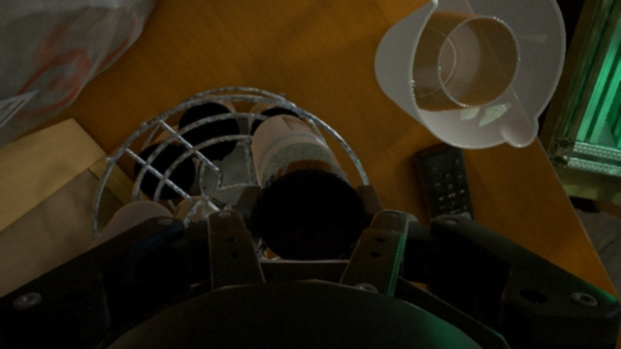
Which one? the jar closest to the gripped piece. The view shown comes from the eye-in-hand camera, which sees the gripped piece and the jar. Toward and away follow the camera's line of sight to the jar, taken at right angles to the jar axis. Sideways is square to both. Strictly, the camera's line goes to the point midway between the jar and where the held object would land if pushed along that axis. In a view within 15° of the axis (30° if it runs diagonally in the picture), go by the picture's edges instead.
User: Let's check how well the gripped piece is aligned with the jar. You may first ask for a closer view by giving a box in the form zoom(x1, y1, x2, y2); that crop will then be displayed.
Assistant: zoom(170, 140, 350, 320)
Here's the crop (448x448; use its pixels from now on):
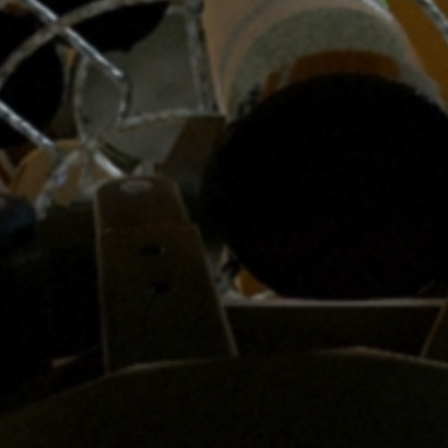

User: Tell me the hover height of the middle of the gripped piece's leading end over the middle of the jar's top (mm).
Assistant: 30.2 mm

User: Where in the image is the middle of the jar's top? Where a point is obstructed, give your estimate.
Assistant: (319, 86)

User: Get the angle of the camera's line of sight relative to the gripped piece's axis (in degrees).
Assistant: 25°

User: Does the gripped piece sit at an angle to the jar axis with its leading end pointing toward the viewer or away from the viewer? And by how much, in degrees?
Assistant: Toward, 1°

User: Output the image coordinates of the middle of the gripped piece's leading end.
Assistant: (346, 167)

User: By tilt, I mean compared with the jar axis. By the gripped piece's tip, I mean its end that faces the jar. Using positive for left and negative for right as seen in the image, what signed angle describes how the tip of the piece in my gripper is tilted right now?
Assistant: -10°

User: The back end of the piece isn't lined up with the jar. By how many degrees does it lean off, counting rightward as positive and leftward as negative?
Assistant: -10°

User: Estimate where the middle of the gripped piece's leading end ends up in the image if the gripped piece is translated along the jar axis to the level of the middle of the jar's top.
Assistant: (321, 118)

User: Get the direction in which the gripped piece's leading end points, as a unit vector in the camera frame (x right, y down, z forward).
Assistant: [-0.02, -0.35, 0.93]

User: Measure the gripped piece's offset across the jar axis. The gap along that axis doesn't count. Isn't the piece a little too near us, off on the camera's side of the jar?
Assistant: No

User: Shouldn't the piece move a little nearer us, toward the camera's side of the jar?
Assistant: Yes

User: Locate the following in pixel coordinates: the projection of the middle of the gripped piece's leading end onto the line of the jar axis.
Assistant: (344, 131)
